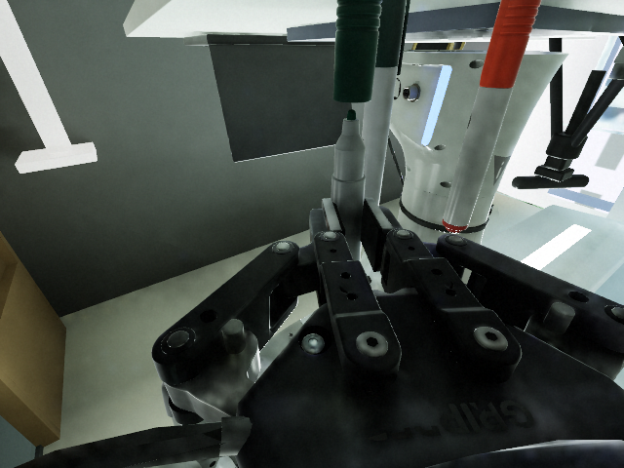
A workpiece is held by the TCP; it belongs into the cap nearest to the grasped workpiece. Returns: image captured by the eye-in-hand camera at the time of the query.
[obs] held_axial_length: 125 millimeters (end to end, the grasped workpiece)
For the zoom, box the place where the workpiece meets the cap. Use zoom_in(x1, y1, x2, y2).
zoom_in(290, 70, 390, 170)
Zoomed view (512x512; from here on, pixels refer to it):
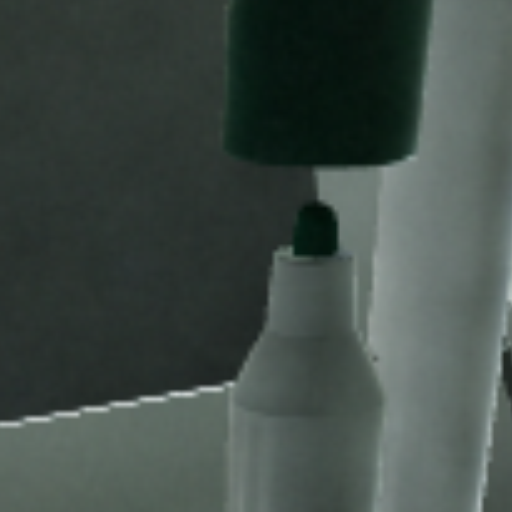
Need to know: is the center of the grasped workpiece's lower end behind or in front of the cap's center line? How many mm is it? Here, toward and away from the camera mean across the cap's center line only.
Unclear from this view: probably between 2.0 mm in front and 9.0 mm behind. I'd look again from closer, or from another side.
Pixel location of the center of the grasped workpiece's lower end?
(317, 202)
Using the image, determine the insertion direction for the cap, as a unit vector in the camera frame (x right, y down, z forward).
[-0.01, -0.84, -0.54]
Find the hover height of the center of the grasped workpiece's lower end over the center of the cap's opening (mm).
4.2 mm
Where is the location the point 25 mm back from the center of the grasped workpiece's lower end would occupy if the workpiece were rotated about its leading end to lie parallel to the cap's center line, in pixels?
(300, 491)
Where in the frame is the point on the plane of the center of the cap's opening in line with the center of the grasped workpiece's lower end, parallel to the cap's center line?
(320, 147)
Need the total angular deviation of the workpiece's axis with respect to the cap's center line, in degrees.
1°
